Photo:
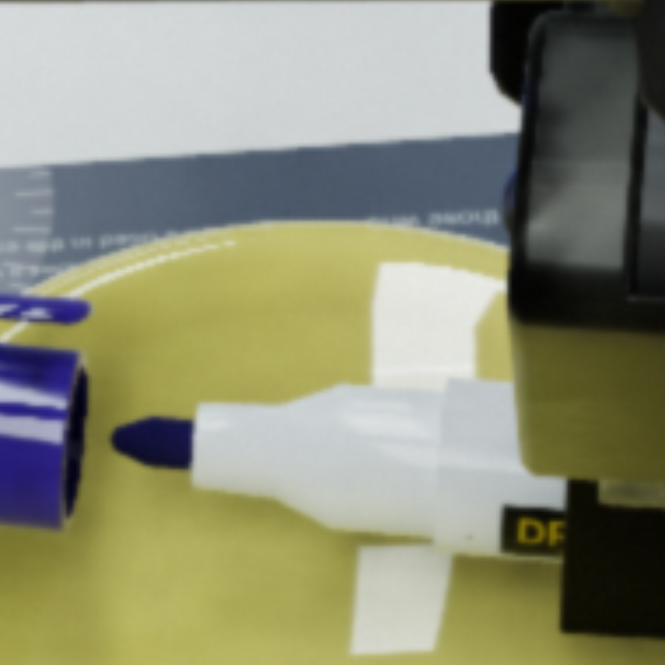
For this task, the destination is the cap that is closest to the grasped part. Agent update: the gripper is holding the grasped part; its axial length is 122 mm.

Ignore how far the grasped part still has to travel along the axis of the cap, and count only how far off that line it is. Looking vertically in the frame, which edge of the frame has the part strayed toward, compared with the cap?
The top edge
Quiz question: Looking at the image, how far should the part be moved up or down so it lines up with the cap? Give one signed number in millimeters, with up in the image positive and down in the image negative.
-0.6 mm
